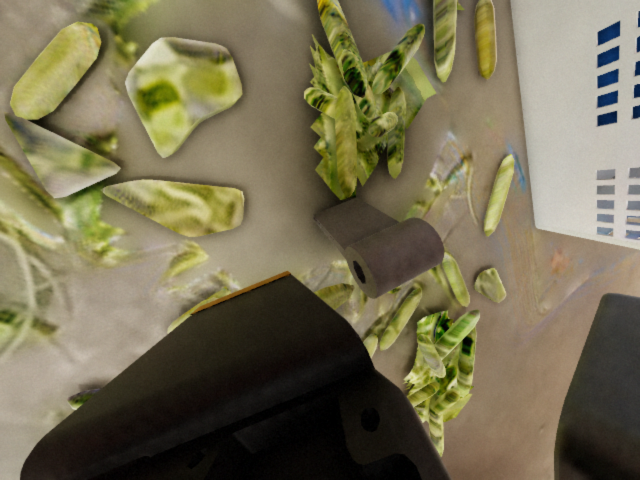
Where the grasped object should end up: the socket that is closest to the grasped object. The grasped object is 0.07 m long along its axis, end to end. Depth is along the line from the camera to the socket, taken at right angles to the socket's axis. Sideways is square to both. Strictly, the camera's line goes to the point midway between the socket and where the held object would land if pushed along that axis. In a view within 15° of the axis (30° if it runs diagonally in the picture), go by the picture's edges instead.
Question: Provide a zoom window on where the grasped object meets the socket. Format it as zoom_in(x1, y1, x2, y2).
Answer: zoom_in(290, 230, 390, 330)
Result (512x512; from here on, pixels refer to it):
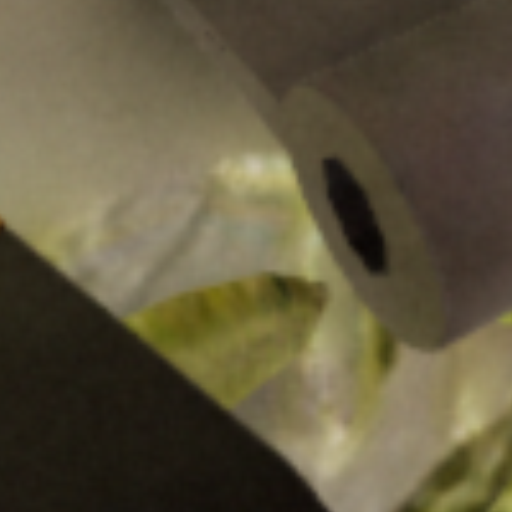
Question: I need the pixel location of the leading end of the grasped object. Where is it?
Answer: (327, 290)
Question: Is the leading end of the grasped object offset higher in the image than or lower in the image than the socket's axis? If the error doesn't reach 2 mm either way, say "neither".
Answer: lower
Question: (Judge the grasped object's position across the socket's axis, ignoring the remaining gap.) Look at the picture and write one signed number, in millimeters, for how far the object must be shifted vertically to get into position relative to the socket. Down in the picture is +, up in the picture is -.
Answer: -5.4 mm
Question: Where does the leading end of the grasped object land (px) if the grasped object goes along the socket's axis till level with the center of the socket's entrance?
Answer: (378, 264)
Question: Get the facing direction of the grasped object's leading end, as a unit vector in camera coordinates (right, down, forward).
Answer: [0.91, -0.40, 0.12]
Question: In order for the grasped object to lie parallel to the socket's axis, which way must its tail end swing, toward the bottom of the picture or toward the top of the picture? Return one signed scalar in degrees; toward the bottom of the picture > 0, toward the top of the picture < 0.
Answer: 1
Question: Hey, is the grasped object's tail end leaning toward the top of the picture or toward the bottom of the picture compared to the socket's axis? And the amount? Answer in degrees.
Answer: up, 1°
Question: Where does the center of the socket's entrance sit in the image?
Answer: (354, 216)
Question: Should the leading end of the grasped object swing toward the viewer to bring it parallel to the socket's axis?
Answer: no
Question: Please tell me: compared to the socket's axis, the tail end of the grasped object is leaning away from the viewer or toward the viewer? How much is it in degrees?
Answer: away, 5°
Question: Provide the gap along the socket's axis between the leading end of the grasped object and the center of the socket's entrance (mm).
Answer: 6.2 mm
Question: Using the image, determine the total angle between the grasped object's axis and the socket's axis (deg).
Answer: 5°
